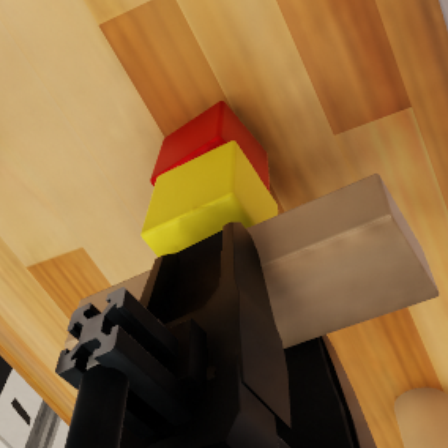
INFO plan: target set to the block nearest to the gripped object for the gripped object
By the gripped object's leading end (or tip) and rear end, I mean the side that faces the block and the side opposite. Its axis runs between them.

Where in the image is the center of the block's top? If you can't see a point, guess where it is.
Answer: (211, 253)
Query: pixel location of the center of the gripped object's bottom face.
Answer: (241, 274)
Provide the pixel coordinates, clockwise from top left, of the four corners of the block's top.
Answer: (136, 236), (231, 193), (285, 269), (194, 305)
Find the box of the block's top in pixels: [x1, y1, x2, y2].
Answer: [136, 193, 285, 305]
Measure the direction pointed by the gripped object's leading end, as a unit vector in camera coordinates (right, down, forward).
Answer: [0.03, -0.50, 0.86]
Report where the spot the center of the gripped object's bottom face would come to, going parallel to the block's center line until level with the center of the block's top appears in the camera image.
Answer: (242, 259)
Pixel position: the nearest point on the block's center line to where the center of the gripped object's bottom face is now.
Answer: (210, 268)
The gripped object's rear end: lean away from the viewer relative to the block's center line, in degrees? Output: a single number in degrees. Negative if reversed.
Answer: 4
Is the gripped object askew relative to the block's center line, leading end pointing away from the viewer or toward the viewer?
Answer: Toward
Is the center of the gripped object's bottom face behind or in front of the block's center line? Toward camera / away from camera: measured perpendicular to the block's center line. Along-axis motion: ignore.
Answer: Behind
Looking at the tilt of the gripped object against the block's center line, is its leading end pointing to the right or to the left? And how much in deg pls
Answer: Left, 1 degree
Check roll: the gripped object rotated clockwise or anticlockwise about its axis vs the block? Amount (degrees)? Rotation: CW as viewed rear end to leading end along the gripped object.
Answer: Anticlockwise, 1 degree
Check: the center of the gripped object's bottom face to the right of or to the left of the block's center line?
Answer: Right
